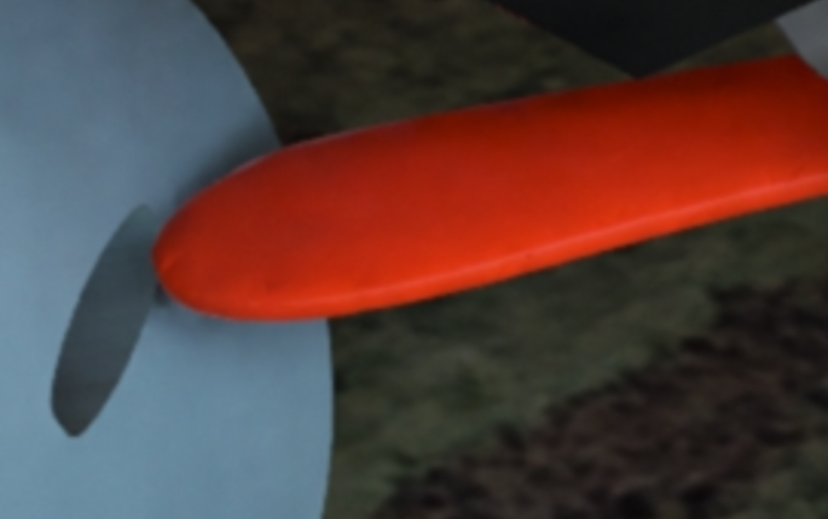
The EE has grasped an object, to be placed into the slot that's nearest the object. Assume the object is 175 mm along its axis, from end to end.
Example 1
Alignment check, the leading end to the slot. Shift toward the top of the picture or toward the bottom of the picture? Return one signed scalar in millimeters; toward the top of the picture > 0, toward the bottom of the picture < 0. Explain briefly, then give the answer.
Leading end at (152, 257), slot at (109, 318)
Gap along the axis ≈ 0.2 mm
Pushed straight in, it lands at (150, 258)
Its miss has a component of 51.9 px toward the top of the picture
Scale that way ≈ 12.84 px/mm
Offset = 51.9 / 12.84 = 4.0 mm
Answer: -4.0
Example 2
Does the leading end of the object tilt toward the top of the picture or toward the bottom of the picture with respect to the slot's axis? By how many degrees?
0°
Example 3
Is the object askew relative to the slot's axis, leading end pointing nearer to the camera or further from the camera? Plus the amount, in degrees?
18° nearer
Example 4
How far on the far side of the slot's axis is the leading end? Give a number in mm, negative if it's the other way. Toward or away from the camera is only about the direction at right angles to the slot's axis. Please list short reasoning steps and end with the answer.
Leading end at (152, 257), slot at (109, 318)
Gap along the axis ≈ 0.2 mm
Pushed straight in, it lands at (150, 258)
Its miss has a component of 51.5 px further from the camera
Scale that way ≈ 7.31 px/mm
Offset = 51.5 / 7.31 = 7.0 mm
Answer: 7.0
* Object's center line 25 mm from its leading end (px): (458, 196)
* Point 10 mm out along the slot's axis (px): (215, 299)
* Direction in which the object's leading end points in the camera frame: [-0.93, 0.19, 0.32]
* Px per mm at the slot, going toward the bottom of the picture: 12.9
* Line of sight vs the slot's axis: 55°
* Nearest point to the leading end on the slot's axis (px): (111, 318)
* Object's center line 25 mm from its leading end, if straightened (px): (421, 205)
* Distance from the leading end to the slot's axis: 8.1 mm
